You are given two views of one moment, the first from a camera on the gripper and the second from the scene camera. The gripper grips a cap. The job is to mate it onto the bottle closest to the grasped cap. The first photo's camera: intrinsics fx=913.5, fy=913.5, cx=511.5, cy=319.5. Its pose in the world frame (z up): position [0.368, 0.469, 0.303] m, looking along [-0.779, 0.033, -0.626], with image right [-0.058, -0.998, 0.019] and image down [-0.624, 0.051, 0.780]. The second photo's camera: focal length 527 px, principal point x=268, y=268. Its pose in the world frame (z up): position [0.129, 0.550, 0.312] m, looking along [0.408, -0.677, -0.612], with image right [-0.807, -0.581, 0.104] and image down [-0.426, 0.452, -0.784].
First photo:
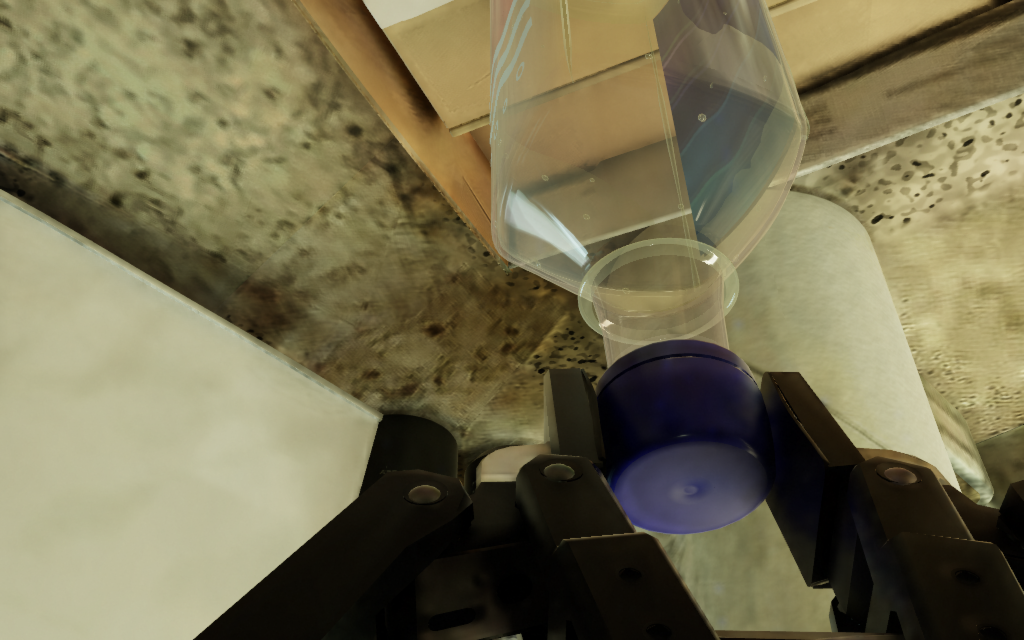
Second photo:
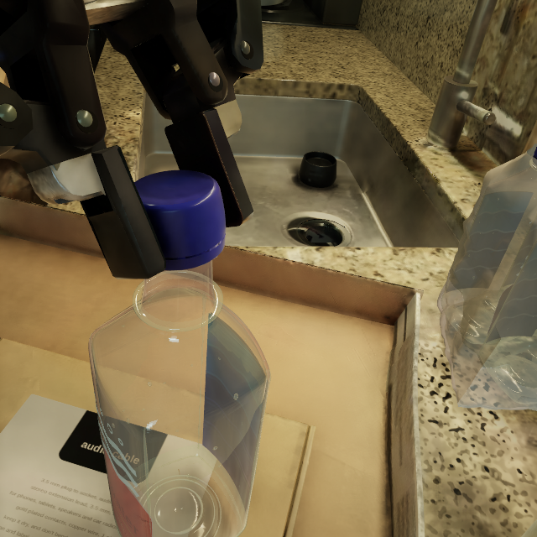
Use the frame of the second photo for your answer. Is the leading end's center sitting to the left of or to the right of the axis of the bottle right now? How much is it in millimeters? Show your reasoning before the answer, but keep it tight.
Leading end at x=180, y=246, bottle at x=178, y=257
Gap along the axis ≈ 4.7 mm
Pushed straight on, it lands at x=180, y=258
Its miss has a component of 1.6 px right
Scale that way ≈ 3.02 px/mm
Offset = 1.6 / 3.02 = 0.5 mm
So: 0.5 mm right
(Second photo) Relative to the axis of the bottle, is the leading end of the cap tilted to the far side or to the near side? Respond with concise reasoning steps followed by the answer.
Leading end at x=180, y=246
20 mm back along its center line: x=173, y=191
If it were straight, that would be at x=180, y=194
The difference has a component of 3.2 px to the far side
At about 1.66 px/mm, that's 3.2 / 1.66 = 1.9 mm
Its back end leans asin(1.9 / 20) = 5° that way, so its leading end points to the near side
So: near side
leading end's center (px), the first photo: x=672, y=394
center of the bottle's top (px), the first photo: x=669, y=371
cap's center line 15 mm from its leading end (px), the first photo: x=684, y=458
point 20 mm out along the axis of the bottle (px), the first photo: x=684, y=465
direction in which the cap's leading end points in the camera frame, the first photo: [0.00, -0.68, 0.73]
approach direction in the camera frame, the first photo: [-0.02, -0.78, 0.63]
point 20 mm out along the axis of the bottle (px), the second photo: x=178, y=206
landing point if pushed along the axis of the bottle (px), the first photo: x=669, y=373
